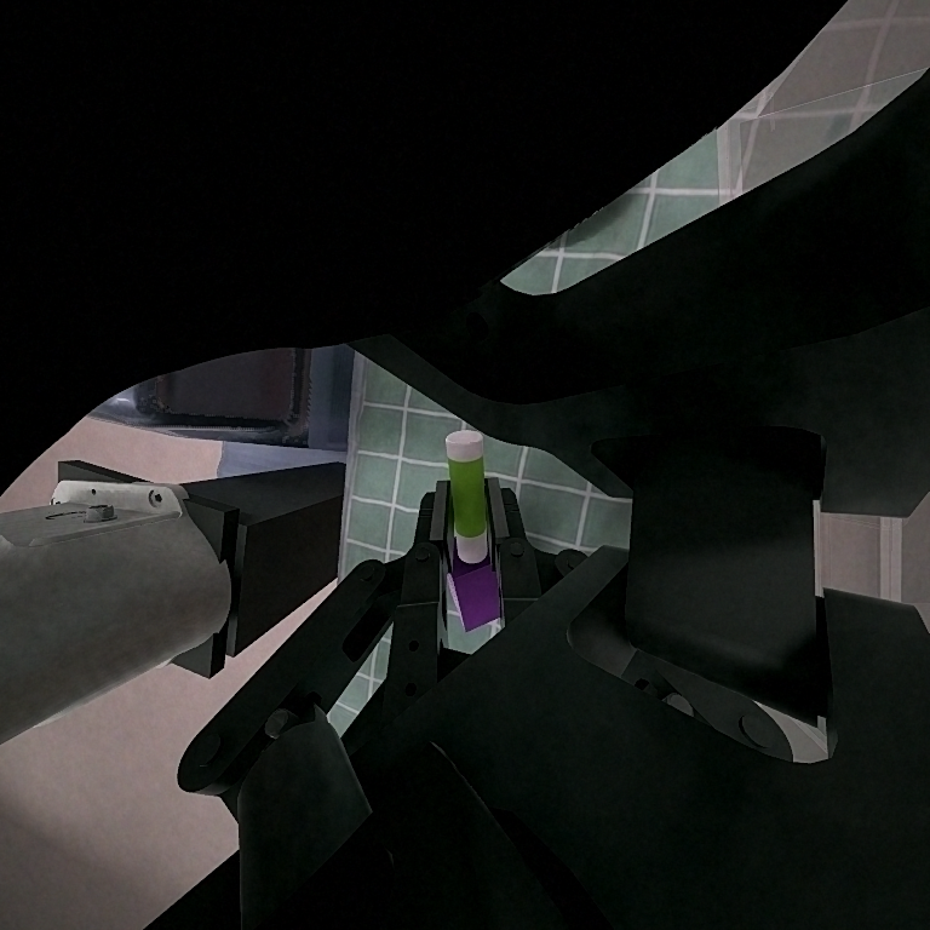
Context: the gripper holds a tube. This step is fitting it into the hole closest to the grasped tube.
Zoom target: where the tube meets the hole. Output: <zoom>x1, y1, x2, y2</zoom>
<zoom>400, 450, 560, 610</zoom>
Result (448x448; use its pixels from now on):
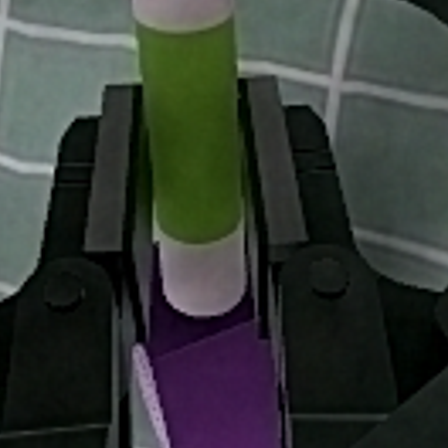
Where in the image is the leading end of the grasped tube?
[204, 287]
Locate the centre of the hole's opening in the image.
[204, 275]
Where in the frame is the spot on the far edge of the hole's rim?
[198, 245]
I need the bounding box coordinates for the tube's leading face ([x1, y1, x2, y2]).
[163, 257, 246, 319]
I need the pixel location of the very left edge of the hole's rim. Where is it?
[160, 284]
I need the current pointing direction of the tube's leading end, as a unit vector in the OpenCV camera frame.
[0.07, 0.88, 0.47]
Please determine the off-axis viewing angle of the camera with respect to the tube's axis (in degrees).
45
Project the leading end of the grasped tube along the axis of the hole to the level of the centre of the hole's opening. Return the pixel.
[206, 298]
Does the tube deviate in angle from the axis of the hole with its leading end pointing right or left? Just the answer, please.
Left
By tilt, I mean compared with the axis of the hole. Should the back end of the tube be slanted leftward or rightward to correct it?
It should be slanted leftward.
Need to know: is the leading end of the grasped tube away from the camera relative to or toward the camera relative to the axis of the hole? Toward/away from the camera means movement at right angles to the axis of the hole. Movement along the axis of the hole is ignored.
Toward
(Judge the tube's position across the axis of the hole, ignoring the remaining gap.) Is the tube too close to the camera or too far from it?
Too close
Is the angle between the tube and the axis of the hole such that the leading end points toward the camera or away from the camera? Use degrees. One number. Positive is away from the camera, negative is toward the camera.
+1
